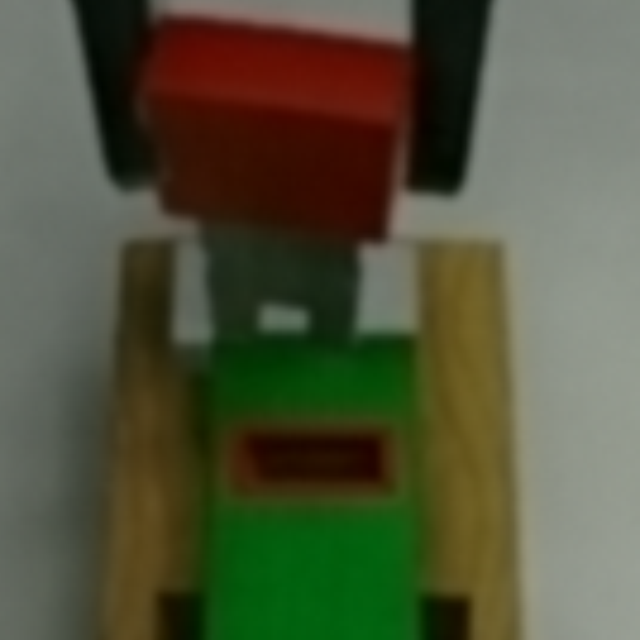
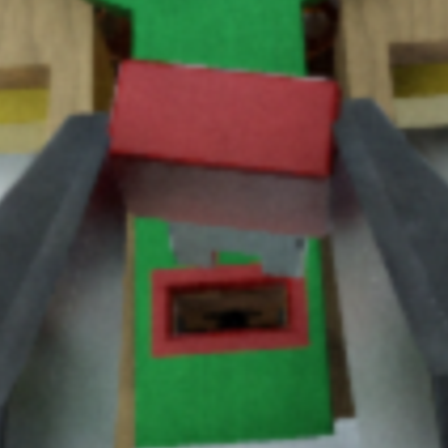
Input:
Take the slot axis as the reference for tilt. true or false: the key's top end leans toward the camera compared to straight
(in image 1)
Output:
true

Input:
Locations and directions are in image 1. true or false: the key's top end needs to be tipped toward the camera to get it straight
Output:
false

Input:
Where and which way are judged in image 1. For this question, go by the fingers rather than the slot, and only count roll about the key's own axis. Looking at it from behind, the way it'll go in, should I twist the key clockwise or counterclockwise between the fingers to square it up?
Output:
counterclockwise

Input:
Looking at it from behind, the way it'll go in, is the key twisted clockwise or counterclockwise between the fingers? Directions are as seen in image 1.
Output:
clockwise

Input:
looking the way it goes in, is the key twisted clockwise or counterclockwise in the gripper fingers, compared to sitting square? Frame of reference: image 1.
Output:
clockwise

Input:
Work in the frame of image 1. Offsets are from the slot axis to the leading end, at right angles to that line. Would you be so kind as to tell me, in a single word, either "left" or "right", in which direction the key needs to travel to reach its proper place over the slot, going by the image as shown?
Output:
right

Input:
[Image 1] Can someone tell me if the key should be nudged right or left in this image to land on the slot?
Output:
It should be nudged right.

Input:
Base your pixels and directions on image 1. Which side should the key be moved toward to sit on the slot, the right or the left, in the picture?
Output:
right

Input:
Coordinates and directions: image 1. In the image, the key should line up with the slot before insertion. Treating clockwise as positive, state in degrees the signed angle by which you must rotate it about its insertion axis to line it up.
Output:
-10°
